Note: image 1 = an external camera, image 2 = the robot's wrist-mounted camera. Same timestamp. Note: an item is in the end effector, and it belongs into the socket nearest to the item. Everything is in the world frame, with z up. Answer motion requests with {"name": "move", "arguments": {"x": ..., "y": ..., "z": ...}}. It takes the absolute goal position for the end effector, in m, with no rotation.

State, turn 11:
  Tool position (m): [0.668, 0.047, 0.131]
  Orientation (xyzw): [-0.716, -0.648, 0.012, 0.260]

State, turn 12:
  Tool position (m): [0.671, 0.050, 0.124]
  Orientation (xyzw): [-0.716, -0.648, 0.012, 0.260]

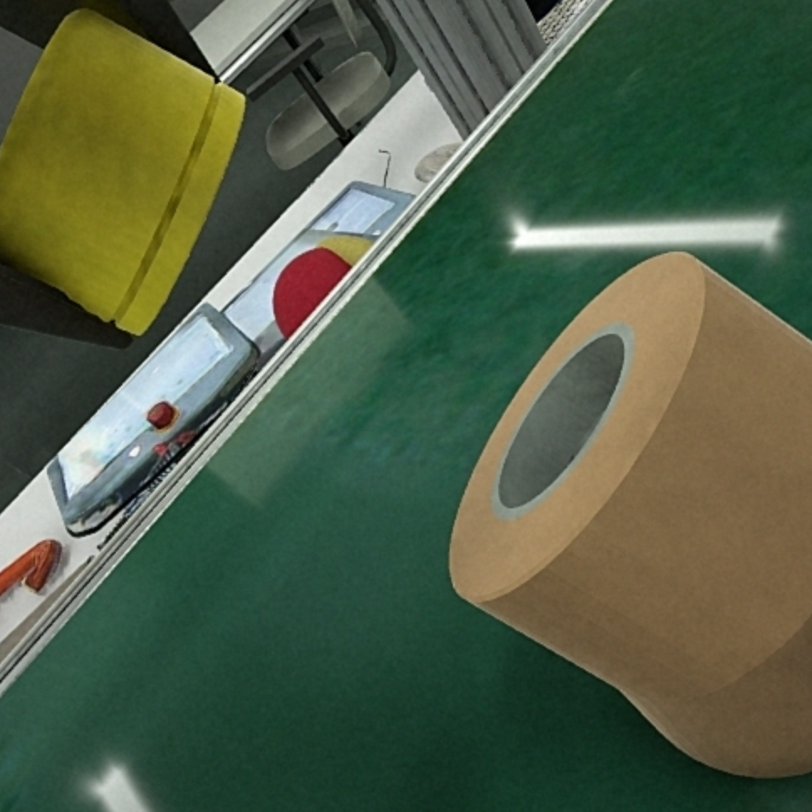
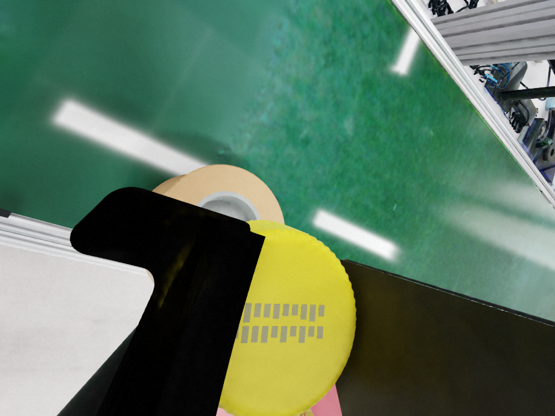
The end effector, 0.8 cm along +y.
{"name": "move", "arguments": {"x": 0.671, "y": 0.058, "z": 0.124}}
